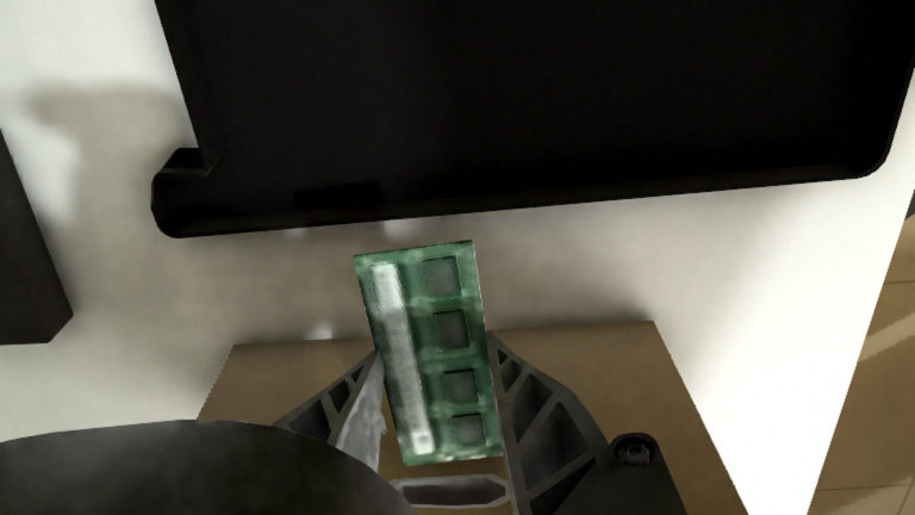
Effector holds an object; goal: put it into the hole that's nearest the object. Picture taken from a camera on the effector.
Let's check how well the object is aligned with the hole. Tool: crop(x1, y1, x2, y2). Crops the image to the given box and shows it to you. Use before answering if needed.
crop(210, 145, 580, 515)
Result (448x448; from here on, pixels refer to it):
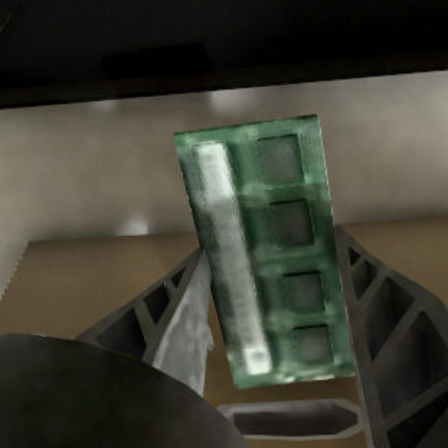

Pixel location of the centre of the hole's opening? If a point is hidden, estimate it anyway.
(286, 420)

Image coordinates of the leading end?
(295, 381)

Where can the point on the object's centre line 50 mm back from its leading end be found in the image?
(259, 198)

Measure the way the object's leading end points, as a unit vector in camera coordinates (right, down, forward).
[0.14, 0.89, 0.44]

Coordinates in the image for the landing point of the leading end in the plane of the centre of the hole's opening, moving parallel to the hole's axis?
(298, 412)

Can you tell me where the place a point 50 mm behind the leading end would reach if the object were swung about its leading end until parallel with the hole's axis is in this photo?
(278, 206)

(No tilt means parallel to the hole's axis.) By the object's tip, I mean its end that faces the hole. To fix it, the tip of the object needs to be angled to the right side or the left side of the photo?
It needs to be angled to the left side.

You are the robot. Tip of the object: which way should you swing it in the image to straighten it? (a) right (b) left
b

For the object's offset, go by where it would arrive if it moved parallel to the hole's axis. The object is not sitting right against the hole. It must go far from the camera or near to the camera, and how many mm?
Near to the camera, by 1.9 mm.

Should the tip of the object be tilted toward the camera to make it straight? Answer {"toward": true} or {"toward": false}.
{"toward": false}
